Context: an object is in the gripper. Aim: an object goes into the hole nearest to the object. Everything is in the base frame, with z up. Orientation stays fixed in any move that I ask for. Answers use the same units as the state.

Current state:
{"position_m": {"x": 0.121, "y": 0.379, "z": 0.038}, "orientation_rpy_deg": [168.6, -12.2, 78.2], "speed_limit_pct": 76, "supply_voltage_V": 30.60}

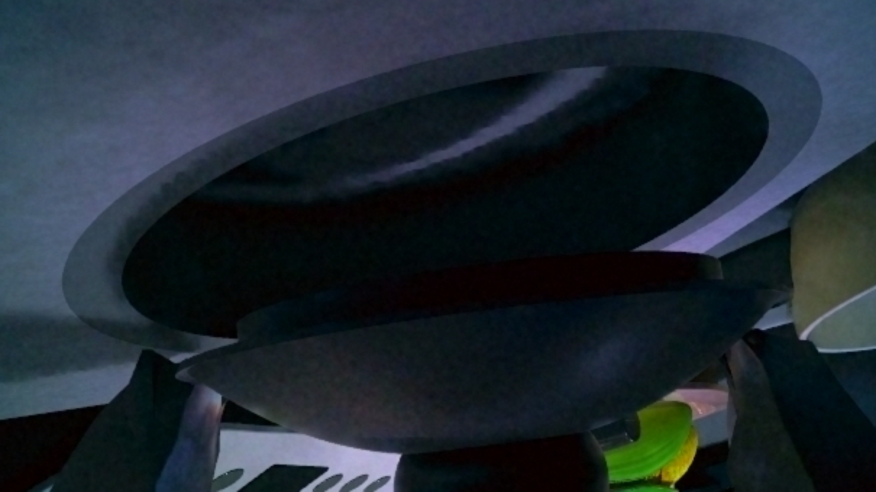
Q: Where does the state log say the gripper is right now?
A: {"x": 0.121, "y": 0.379, "z": 0.038}
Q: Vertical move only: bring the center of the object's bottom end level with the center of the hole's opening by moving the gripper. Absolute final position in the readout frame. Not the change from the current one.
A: {"x": 0.121, "y": 0.379, "z": 0.032}
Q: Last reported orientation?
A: [168.6, -12.2, 78.2]
